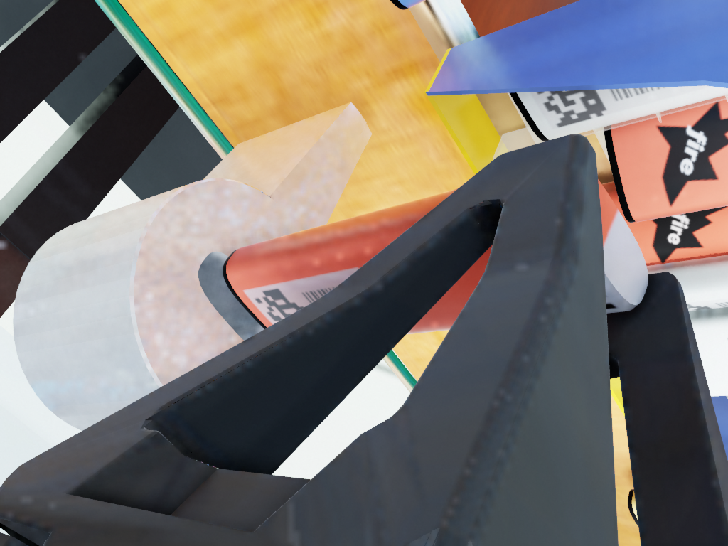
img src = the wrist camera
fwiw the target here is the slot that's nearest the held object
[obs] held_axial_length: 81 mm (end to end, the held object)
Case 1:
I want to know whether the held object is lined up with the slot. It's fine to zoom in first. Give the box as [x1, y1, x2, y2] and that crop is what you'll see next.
[130, 180, 400, 450]
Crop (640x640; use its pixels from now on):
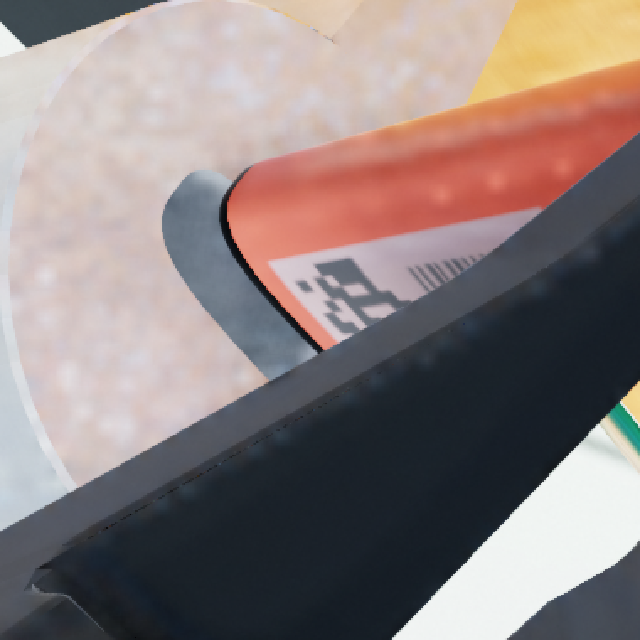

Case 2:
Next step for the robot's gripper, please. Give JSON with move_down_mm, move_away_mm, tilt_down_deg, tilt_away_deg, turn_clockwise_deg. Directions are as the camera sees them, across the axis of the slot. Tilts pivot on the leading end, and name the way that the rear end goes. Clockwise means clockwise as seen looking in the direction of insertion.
{"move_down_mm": 0.0, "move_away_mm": -0.6, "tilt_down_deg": 0, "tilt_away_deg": 8, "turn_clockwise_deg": 0}

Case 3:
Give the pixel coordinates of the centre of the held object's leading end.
(321, 280)

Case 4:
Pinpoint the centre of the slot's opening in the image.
(262, 291)

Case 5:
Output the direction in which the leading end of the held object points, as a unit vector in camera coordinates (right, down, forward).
[-0.67, 0.13, 0.73]

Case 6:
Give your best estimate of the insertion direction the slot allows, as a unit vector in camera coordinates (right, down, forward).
[-0.76, 0.15, 0.63]

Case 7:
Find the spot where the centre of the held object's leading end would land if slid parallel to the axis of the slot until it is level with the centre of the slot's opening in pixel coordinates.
(267, 290)

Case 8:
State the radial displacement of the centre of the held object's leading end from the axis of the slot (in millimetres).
1 mm
